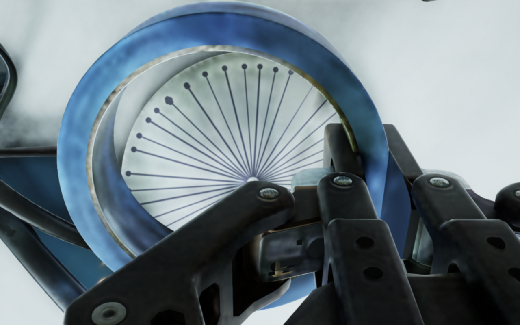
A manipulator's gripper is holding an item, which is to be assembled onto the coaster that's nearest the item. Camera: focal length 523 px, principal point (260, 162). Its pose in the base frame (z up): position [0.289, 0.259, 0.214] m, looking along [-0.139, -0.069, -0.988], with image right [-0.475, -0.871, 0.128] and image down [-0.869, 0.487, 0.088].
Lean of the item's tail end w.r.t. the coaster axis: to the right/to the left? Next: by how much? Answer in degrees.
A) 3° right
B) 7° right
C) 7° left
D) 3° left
C
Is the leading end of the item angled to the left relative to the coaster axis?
no
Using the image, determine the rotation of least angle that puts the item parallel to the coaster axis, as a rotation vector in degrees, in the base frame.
[15, 13, 0]
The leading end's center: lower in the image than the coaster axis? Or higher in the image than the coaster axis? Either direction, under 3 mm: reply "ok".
higher
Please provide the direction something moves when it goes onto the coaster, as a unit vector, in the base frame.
[0.00, 0.00, -1.00]
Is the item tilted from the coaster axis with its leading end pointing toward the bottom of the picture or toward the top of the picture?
up
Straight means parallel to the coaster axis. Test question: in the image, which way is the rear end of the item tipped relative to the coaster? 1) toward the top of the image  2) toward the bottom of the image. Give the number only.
2
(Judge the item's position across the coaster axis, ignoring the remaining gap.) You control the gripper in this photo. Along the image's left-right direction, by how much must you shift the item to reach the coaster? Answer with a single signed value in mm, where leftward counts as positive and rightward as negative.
-12.0 mm
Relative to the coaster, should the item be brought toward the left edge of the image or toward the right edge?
It should be brought toward the right edge.
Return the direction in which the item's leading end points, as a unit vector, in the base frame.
[0.23, -0.26, -0.94]
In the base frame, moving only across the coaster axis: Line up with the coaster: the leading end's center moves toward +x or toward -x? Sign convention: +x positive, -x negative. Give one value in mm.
-19.4
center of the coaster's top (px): (253, 182)
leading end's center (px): (228, 148)
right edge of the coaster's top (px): (379, 180)
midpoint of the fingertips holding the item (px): (356, 150)
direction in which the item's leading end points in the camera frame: [-0.01, -0.40, 0.91]
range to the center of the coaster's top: 20.8 cm
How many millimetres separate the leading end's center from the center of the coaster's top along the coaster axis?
Can't tell exactly when looking along the axis: roughly 21 to 43 mm. A look from the side would settle it.
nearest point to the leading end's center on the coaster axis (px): (264, 194)
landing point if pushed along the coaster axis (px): (223, 143)
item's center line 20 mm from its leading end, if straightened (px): (233, 153)
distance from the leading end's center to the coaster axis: 19.6 mm
